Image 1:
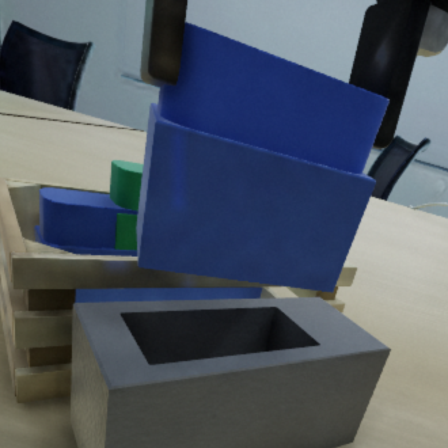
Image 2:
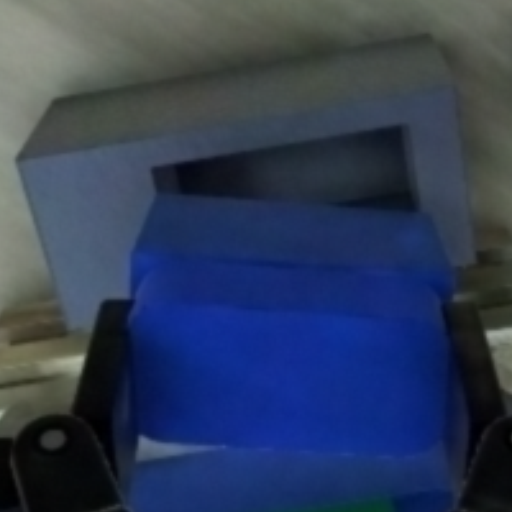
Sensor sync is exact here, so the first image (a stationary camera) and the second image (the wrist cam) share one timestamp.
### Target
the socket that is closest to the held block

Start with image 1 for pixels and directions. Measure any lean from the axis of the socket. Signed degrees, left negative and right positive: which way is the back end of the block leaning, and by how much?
+2.5°

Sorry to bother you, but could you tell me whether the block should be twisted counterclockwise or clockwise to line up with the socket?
Counterclockwise

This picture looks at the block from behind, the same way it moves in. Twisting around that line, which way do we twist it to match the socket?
Counterclockwise.

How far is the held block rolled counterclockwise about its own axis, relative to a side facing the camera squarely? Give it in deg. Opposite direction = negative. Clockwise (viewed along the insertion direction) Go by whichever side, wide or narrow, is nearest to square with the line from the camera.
17.1

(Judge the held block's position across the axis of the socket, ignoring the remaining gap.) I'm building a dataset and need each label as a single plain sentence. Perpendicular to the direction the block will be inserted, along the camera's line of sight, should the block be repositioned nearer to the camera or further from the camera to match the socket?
It should be repositioned nearer to the camera.

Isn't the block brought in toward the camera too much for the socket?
No

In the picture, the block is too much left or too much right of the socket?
Too much left

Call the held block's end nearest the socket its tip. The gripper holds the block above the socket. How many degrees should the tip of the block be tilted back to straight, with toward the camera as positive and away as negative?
+4.5°

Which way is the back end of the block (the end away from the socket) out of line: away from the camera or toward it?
Toward it
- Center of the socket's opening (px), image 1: [226, 330]
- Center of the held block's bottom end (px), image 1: [235, 259]
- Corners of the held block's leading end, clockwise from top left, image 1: [136, 226], [304, 254], [333, 292], [137, 267]
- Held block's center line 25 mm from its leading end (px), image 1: [254, 185]
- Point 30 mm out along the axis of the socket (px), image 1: [242, 248]
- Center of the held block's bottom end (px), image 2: [289, 267]
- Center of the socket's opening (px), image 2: [290, 205]
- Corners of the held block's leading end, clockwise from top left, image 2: [154, 192], [433, 213], [417, 337], [150, 319]
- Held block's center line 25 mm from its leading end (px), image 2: [289, 310]
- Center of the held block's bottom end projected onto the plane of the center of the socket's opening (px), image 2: [288, 224]
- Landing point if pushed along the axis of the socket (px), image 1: [223, 322]
